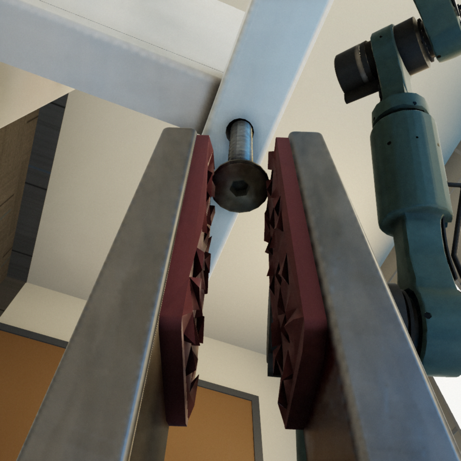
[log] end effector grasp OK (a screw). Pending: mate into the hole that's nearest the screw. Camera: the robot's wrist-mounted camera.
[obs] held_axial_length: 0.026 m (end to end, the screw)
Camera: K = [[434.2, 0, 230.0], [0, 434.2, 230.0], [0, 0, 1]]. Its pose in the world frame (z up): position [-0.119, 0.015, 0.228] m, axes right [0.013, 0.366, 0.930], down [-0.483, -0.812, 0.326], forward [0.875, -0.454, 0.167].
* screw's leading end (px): x=241, y=129
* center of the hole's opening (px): x=239, y=132
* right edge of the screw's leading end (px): x=252, y=129
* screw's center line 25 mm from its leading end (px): x=239, y=185
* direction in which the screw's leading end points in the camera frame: [0.03, -0.58, 0.82]
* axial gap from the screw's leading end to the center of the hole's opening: 3.2 mm
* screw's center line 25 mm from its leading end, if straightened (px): x=242, y=171
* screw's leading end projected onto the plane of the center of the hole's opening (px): x=241, y=125
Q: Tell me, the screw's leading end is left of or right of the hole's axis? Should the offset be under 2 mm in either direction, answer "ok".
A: ok
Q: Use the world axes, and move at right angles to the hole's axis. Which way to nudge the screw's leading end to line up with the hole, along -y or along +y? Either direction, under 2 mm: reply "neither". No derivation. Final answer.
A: neither
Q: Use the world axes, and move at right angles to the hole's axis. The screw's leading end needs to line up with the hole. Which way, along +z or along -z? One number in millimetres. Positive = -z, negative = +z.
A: -0.3
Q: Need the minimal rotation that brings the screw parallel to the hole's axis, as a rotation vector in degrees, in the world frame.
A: [0, -1, -6]
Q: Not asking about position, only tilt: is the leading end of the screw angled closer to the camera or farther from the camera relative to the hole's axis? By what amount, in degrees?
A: closer, 6°
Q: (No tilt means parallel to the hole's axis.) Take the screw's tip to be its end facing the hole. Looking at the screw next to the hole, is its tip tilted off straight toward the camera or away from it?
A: Its tip is tilted off toward the camera.
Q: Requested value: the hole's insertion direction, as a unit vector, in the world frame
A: [1.00, 0.00, 0.00]
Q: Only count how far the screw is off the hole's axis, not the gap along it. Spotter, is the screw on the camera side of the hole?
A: Yes
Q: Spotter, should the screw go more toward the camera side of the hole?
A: No
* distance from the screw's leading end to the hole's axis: 1.5 mm
